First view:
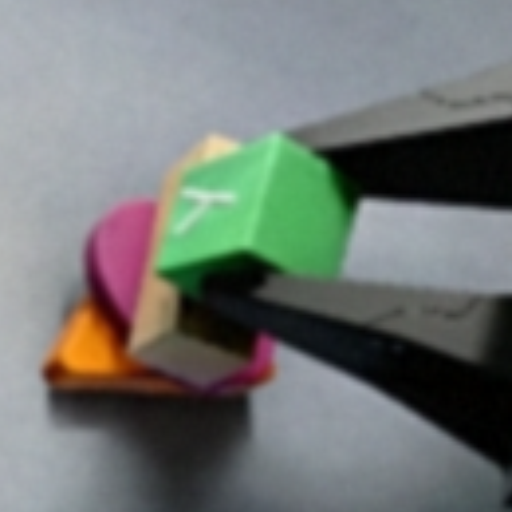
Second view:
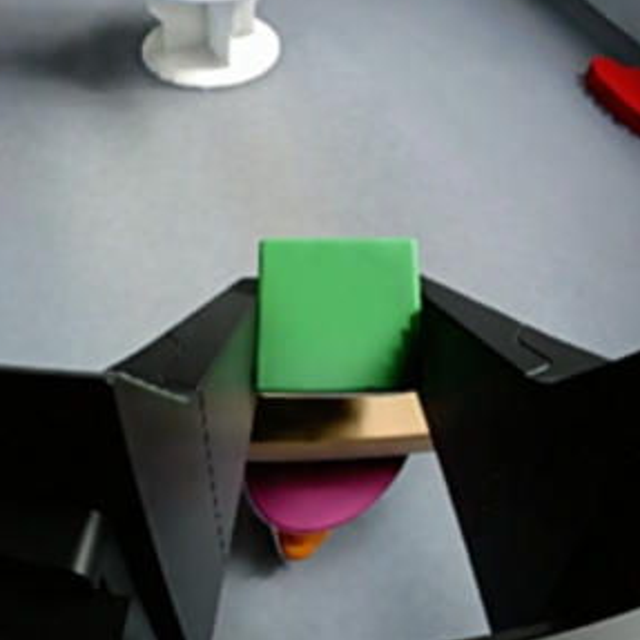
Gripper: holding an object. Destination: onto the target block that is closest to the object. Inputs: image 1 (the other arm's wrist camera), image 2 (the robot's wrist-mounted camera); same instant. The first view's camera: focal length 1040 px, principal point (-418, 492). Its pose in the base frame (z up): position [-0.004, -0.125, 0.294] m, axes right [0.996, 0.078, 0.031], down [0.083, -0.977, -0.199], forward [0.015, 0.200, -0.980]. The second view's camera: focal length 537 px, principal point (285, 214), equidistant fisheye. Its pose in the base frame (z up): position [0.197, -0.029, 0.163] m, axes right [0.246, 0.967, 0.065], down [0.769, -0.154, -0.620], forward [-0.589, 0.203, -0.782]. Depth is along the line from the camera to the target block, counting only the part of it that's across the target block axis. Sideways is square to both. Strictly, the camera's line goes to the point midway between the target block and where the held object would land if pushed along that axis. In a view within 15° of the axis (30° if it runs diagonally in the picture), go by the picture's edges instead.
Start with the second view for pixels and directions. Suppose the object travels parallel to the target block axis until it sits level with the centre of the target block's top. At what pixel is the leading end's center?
(324, 351)
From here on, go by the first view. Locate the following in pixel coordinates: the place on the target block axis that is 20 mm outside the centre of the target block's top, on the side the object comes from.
(287, 209)
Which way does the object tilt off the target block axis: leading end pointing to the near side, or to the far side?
Near side
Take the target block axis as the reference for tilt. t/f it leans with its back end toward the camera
false
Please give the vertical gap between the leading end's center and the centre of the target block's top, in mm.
9
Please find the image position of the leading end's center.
(208, 246)
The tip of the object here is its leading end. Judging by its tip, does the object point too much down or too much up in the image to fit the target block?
up
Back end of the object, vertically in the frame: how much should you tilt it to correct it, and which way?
16°, up
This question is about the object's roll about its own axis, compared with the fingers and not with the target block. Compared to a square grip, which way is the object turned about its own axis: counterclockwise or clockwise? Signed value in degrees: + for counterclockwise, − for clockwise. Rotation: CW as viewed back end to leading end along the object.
-2
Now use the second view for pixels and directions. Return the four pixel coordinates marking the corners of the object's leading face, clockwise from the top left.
(265, 272), (393, 273), (397, 396), (262, 396)
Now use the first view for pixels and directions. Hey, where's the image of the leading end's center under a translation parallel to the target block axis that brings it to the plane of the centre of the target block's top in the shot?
(187, 260)
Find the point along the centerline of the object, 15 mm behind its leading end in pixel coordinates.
(263, 230)
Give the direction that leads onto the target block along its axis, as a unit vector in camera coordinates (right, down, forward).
[-0.03, 0.20, 0.98]
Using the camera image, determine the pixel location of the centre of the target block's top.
(233, 245)
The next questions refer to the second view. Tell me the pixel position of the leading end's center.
(329, 334)
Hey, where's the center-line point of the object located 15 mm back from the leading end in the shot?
(334, 323)
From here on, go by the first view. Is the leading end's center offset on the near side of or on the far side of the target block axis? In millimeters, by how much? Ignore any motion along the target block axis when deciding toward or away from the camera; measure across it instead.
13 mm to the near side
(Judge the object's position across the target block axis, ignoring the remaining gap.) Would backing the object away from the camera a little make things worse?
No
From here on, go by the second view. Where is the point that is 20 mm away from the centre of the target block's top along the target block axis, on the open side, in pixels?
(381, 360)
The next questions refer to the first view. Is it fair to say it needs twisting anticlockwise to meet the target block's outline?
Yes
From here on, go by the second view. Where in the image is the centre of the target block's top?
(362, 393)
